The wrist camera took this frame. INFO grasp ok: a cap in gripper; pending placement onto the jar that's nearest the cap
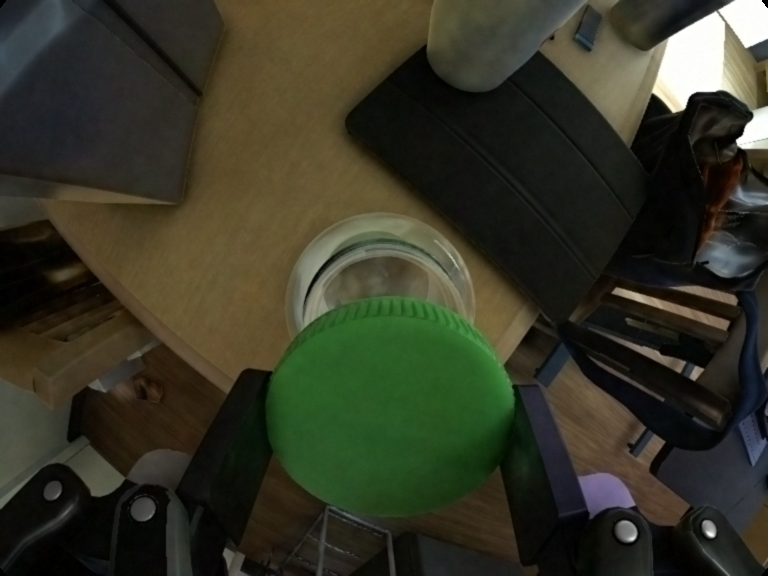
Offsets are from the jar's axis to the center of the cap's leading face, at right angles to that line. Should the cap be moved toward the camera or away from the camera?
toward the camera
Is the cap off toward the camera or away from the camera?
away from the camera
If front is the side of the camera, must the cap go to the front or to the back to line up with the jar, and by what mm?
To the front, 15.8 mm.
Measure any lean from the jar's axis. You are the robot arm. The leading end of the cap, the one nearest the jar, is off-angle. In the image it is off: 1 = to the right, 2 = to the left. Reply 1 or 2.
1
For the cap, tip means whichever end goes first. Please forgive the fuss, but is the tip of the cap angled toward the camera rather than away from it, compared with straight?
Yes
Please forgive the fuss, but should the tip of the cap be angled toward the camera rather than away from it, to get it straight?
No
